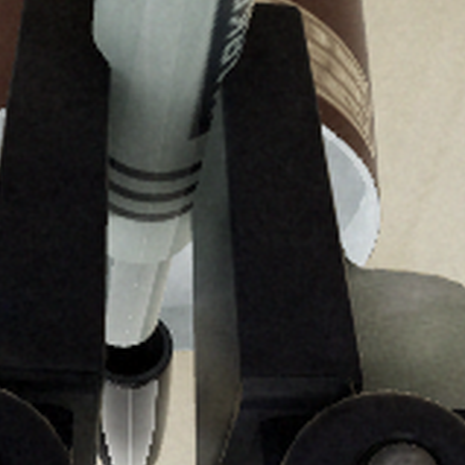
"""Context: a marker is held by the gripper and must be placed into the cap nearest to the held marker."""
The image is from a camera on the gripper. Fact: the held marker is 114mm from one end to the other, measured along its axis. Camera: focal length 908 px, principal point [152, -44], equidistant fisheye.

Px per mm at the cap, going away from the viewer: 6.0
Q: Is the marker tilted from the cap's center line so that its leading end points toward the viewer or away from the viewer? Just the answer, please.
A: Away
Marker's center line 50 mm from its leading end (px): [161, 69]
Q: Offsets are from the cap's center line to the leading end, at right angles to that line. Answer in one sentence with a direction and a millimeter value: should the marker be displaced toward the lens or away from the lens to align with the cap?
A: It should be displaced 3.1 mm away from the lens.
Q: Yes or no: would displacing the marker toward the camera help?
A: No
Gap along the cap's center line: 13.4 mm
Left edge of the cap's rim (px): [91, 344]
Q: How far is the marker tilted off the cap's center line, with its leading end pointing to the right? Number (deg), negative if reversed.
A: -4
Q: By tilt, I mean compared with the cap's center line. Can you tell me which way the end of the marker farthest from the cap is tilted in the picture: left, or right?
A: Right
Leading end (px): [122, 314]
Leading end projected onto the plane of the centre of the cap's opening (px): [123, 363]
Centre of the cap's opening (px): [128, 344]
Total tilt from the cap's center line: 8°
